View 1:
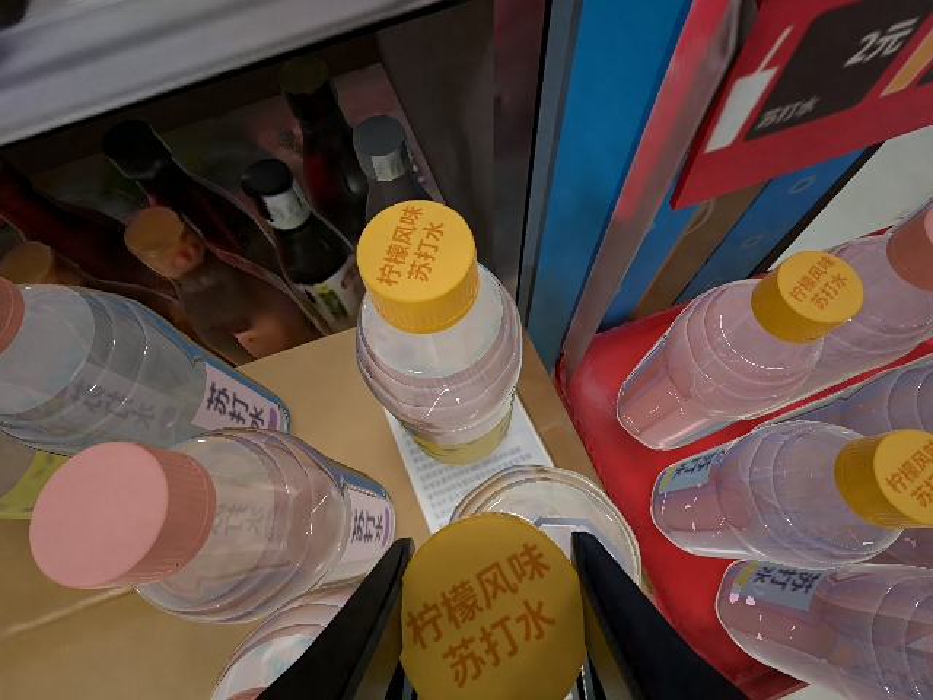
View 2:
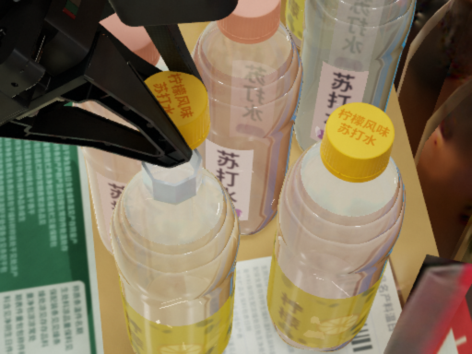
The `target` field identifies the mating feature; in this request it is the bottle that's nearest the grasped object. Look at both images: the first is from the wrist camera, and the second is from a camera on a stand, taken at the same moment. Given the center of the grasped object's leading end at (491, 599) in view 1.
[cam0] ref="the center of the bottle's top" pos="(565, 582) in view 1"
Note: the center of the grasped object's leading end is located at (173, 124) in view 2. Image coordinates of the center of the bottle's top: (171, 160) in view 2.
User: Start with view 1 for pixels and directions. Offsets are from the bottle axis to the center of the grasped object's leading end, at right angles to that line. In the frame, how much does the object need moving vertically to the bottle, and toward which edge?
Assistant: 3 mm, toward the top edge
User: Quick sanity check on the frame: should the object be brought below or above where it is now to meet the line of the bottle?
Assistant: Above
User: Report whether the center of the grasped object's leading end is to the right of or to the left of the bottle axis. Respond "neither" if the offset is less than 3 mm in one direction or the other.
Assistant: Left
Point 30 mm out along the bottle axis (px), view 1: (595, 601)
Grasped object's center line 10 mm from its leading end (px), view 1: (490, 608)
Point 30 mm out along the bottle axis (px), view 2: (169, 120)
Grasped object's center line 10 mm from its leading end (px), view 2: (172, 110)
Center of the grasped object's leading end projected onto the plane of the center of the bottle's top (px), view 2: (174, 131)
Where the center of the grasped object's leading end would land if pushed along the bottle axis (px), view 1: (491, 596)
